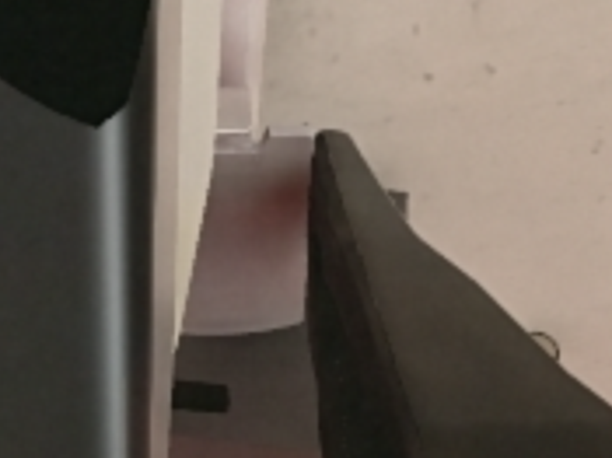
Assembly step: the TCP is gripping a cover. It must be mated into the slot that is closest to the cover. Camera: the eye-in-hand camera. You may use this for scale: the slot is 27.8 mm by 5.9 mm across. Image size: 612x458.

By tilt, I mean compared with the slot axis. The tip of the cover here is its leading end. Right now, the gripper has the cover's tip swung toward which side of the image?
Right

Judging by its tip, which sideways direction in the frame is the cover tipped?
Right

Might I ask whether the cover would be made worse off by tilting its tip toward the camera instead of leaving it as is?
No

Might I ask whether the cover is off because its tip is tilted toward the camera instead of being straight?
No

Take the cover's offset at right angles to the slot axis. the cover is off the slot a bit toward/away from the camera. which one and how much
away, 10 mm

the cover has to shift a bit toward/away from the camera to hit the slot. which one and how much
toward, 10 mm

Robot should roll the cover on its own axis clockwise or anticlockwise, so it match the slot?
clockwise

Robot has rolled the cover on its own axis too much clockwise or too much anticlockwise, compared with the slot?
anticlockwise

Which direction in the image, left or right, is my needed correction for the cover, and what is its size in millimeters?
Left, 13 mm

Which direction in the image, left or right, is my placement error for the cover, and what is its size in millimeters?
Right, 13 mm

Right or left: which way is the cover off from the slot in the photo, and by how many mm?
Right, 13 mm
